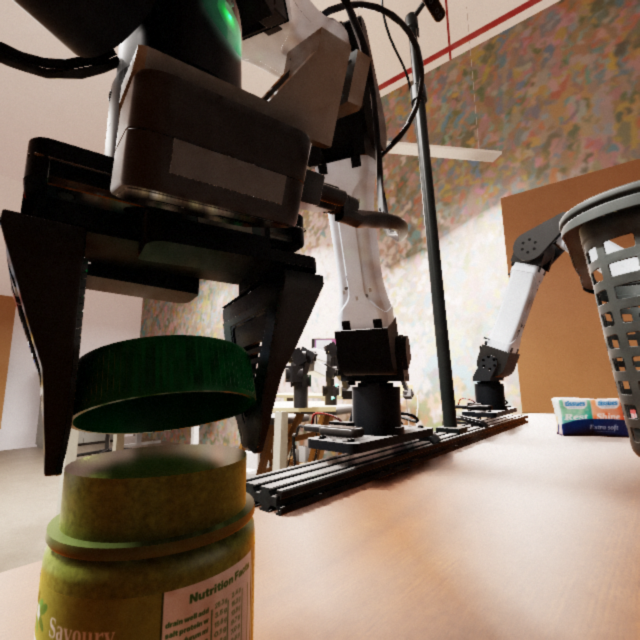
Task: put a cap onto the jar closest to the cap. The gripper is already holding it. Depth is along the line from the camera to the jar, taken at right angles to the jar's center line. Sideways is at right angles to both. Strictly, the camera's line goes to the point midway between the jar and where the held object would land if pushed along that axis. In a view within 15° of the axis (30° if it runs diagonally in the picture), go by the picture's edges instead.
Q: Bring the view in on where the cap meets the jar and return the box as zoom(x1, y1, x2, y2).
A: zoom(0, 170, 350, 520)
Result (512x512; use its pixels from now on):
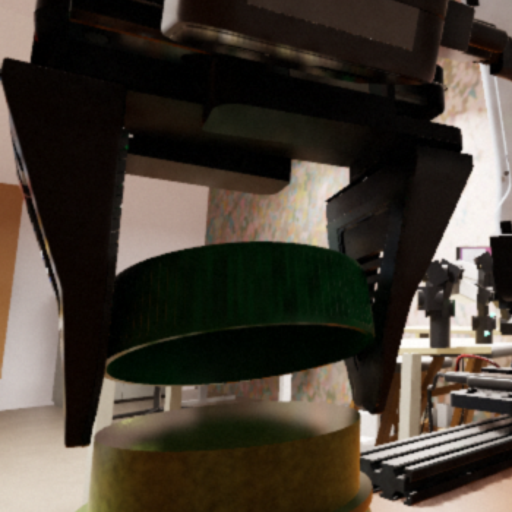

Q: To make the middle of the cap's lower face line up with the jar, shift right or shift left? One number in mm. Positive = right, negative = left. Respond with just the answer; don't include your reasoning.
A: -1.7

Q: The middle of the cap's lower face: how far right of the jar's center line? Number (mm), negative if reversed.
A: 1.7

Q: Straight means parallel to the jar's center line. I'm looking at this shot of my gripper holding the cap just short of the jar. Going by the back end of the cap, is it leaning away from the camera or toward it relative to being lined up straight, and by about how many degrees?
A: Away from the camera, 16°

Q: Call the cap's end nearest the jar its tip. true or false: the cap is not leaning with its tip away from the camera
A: true

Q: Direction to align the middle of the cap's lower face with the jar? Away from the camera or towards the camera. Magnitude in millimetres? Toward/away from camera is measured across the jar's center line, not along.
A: 7.6 mm towards

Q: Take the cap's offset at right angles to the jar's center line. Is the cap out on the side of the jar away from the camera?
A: Yes

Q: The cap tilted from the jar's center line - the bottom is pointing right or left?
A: Right

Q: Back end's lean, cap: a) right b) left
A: b

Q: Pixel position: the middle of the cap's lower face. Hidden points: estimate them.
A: [248, 358]

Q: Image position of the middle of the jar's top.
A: [238, 420]

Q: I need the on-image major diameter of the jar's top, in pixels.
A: 267

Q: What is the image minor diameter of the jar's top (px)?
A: 44

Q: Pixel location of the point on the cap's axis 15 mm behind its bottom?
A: [246, 304]

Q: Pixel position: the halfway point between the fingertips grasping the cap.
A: [241, 424]

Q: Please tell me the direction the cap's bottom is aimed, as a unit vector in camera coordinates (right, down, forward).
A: [0.19, 0.90, -0.38]

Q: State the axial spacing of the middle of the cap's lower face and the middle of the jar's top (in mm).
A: 14.3

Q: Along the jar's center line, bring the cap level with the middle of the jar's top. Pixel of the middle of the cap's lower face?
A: [245, 414]

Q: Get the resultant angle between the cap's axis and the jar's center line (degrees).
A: 17

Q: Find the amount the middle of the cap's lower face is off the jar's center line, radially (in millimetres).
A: 7.8
